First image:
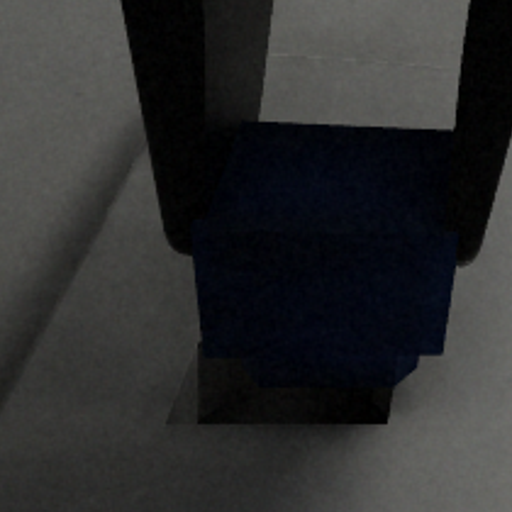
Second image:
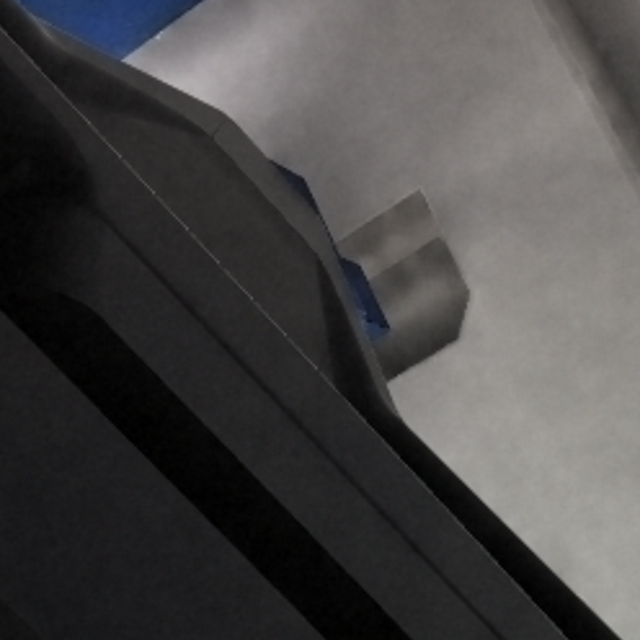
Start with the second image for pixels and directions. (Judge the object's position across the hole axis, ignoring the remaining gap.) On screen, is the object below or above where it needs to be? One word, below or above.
below
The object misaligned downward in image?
Yes
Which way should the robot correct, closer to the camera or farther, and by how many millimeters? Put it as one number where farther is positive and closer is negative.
-3 mm
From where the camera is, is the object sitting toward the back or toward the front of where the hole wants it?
back
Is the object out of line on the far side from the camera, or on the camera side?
On the far side from the camera, 3 mm.
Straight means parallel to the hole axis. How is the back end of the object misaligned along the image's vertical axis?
Tilted up
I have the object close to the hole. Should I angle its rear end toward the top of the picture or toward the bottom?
Bottom
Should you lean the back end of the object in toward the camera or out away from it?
toward
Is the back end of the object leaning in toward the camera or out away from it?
away
